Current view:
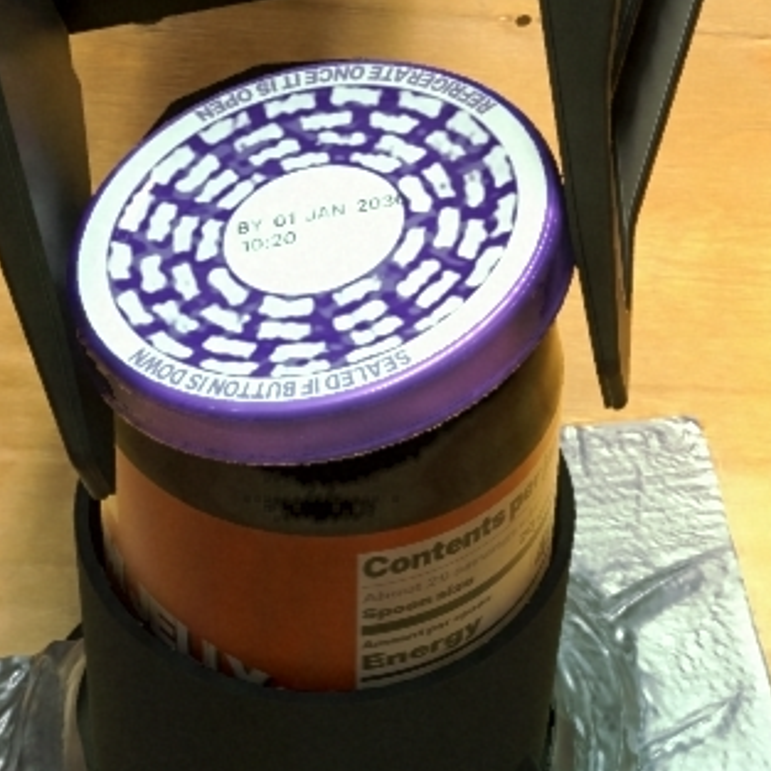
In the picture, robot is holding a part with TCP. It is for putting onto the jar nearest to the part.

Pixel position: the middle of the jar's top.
(330,186)

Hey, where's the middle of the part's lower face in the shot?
(327,272)

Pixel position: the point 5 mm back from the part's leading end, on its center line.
(318,245)

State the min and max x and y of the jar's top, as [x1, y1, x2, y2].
[120, 57, 540, 333]

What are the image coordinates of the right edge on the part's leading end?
(578,232)

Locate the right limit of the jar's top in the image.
(540,187)

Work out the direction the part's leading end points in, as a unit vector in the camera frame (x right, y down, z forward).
[0.14, 0.72, 0.68]

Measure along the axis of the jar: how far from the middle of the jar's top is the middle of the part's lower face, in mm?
11.7 mm

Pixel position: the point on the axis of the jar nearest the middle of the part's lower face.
(331,124)

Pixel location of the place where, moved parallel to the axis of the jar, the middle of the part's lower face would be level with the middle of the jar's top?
(327,335)

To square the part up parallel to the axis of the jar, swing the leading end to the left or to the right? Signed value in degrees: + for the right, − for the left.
-13

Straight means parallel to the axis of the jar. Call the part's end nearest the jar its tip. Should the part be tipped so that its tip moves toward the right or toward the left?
Its tip should move toward the left.

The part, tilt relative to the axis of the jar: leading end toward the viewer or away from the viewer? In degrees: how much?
1° away

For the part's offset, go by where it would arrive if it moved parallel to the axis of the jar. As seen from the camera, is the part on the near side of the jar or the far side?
near

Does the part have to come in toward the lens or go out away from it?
out
